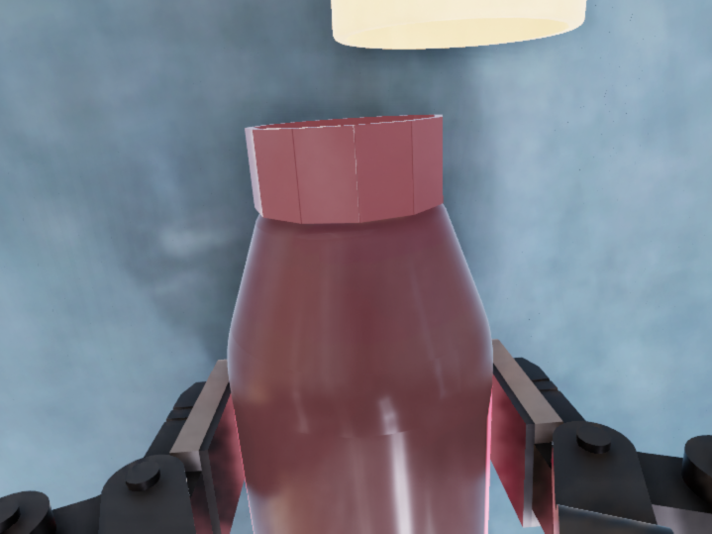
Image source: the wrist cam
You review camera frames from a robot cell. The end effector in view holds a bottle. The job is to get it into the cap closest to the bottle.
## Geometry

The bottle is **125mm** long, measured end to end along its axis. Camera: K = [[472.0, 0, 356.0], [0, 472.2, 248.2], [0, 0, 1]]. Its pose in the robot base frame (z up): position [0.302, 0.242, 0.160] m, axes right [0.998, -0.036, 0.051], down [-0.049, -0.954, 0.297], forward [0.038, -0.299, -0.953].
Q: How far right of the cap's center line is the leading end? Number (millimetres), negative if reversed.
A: -19.9
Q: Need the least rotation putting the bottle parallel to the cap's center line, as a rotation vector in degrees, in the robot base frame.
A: [0, 0, -1]
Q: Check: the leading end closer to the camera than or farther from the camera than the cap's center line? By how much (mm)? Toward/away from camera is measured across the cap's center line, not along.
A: 2.2 mm closer
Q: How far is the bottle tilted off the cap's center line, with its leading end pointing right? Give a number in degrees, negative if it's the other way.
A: -1.4
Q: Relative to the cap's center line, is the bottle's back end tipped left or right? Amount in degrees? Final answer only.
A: 1.4° right
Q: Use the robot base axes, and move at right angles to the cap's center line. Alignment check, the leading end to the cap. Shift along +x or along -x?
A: +x
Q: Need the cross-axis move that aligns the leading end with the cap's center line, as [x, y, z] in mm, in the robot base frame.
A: [20.0, 0.0, 0.4]
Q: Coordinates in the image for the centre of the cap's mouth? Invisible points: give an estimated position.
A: (452, 36)
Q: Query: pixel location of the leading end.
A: (344, 120)
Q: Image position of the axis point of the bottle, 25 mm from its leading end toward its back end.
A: (353, 247)
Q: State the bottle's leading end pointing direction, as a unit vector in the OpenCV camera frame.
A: [-0.06, -0.95, -0.30]
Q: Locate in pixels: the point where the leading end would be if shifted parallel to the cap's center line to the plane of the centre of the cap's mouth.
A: (341, 40)
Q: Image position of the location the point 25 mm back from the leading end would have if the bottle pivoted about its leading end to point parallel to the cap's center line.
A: (350, 247)
